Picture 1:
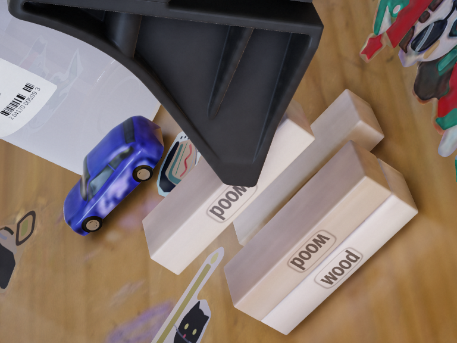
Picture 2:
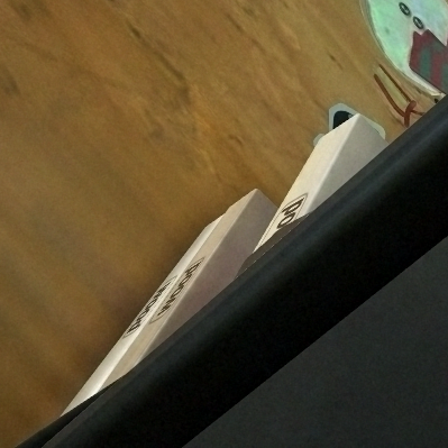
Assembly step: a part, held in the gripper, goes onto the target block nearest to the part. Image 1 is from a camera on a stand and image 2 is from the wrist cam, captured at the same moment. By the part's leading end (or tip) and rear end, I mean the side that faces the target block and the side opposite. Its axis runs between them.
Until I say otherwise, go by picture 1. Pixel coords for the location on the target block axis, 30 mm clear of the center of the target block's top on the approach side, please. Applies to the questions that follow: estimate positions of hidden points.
[233, 188]

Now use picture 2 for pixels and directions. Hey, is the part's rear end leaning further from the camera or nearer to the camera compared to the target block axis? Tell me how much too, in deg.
1° nearer

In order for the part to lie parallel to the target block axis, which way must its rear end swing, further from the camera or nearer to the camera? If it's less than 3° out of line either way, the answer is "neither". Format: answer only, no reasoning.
neither

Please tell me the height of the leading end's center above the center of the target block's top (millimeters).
27

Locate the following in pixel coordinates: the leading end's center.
[297, 279]

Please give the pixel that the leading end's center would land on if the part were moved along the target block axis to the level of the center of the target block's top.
[229, 315]

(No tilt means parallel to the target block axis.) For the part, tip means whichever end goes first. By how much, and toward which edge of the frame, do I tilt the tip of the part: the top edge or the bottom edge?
2° toward the bottom edge

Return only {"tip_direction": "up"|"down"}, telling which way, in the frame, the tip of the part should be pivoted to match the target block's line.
{"tip_direction": "down"}

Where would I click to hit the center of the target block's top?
[229, 313]

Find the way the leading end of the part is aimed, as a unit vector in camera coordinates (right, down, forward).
[-0.62, 0.35, 0.70]

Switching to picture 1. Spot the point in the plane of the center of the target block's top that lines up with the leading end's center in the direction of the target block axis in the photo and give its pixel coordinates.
[291, 222]

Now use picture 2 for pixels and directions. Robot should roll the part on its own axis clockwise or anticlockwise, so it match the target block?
clockwise

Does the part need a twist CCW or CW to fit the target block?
It needs a 2° twist CW.

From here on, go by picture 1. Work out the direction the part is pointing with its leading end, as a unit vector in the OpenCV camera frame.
[0.72, 0.49, 0.49]

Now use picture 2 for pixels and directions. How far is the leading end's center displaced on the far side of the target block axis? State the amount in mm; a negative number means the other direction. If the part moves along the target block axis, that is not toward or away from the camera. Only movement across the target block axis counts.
0

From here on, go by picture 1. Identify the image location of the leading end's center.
[239, 190]

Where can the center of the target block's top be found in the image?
[291, 223]

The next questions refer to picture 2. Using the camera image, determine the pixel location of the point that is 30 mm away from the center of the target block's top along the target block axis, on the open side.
[306, 273]

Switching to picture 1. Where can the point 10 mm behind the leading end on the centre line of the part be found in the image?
[220, 177]
